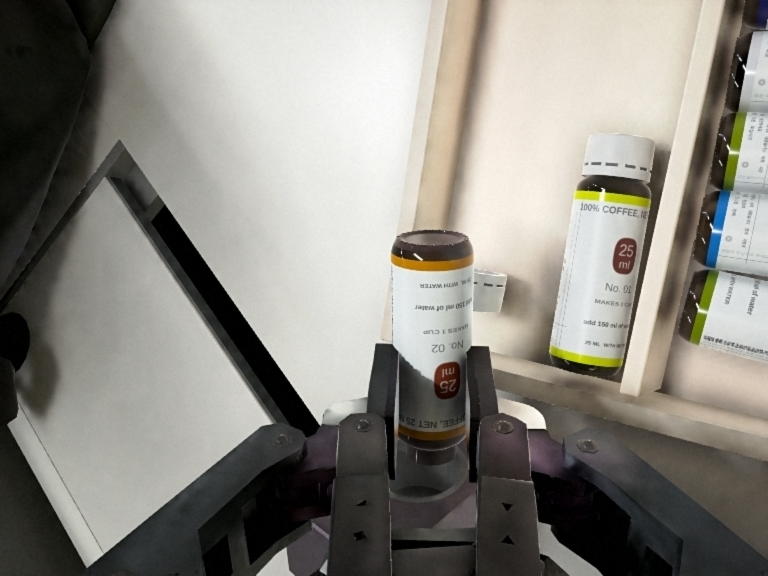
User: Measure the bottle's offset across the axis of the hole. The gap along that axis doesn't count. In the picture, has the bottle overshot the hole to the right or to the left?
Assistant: It has overshot to the right.
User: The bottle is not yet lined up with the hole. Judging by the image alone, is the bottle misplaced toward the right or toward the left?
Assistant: Toward the right
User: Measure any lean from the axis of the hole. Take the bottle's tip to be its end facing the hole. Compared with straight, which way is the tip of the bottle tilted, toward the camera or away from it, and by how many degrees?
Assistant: Toward the camera, 9°
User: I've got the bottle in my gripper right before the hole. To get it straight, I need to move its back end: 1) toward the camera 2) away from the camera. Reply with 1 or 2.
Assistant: 1
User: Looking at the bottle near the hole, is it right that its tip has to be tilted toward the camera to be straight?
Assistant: No
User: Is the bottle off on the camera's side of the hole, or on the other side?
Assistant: the other side
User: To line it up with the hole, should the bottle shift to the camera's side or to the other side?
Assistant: the camera's side
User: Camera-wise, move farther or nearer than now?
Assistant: Nearer
